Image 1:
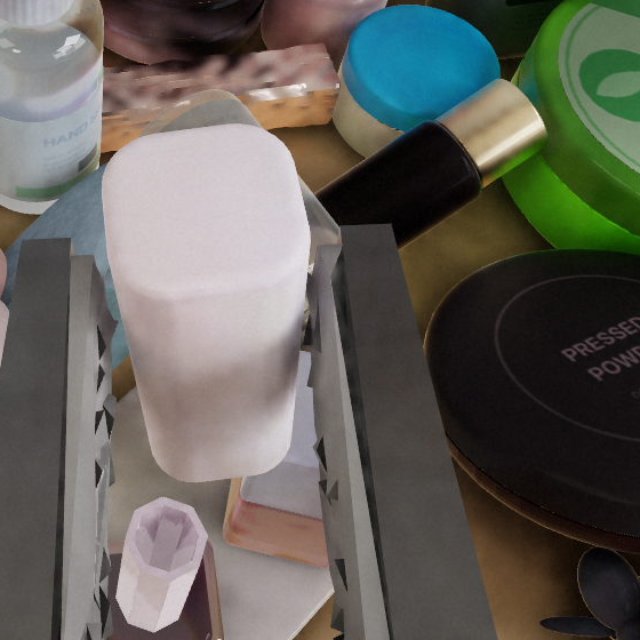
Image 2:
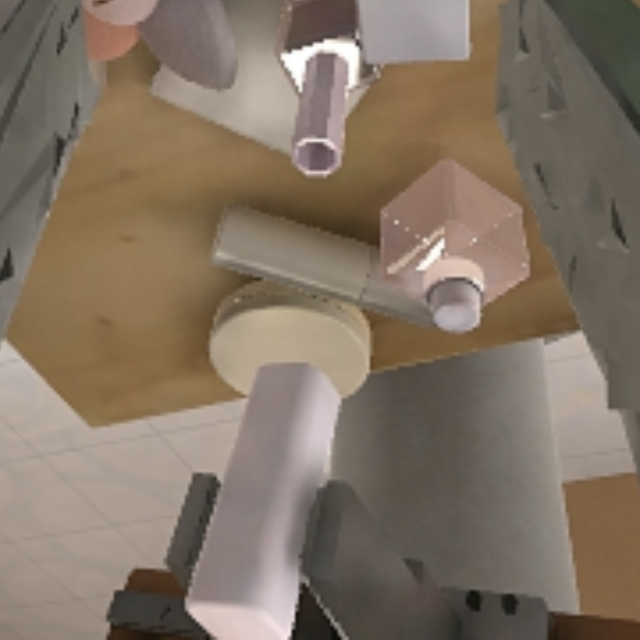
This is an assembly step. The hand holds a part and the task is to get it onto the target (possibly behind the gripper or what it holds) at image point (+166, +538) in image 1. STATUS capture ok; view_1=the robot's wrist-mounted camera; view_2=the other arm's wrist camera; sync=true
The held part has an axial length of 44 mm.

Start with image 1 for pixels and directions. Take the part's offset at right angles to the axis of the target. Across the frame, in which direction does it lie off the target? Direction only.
right
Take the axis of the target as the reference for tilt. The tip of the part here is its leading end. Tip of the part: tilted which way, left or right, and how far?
7.8° to the right
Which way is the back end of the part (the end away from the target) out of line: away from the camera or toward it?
Toward it
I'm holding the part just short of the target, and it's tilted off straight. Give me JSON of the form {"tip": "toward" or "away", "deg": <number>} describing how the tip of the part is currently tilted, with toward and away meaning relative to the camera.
{"tip": "away", "deg": 2.9}
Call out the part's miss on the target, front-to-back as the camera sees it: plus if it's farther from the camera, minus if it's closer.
-3.8 mm
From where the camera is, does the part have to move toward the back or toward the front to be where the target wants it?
back
